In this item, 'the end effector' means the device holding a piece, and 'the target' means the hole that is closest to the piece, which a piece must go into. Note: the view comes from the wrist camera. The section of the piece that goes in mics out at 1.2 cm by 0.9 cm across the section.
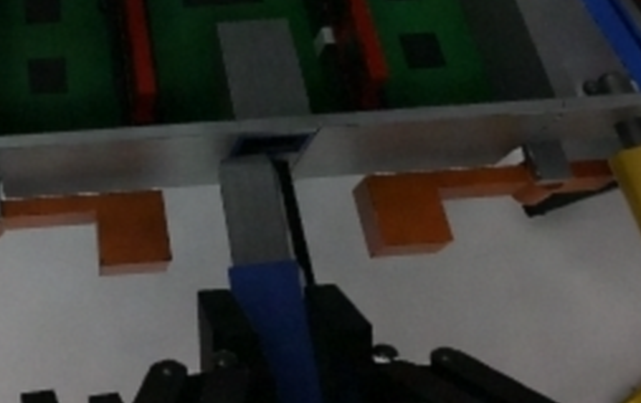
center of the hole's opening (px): (271, 145)
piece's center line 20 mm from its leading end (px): (262, 253)
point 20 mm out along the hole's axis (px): (291, 237)
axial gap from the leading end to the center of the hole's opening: 2.6 mm
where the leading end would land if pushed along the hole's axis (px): (243, 148)
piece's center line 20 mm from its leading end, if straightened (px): (263, 253)
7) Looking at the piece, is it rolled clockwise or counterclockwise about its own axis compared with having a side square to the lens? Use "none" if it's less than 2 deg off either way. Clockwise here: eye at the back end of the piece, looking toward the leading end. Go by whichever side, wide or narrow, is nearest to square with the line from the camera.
counterclockwise
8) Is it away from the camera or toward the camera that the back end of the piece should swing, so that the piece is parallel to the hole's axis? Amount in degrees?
1 deg away
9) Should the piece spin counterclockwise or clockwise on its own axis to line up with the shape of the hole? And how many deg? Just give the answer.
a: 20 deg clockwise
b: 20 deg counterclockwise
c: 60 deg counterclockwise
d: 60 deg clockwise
a
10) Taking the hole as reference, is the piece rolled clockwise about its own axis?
no
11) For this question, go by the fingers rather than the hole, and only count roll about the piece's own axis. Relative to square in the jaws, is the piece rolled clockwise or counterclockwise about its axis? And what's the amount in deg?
20 deg counterclockwise
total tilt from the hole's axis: 1 deg
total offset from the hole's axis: 6.3 mm
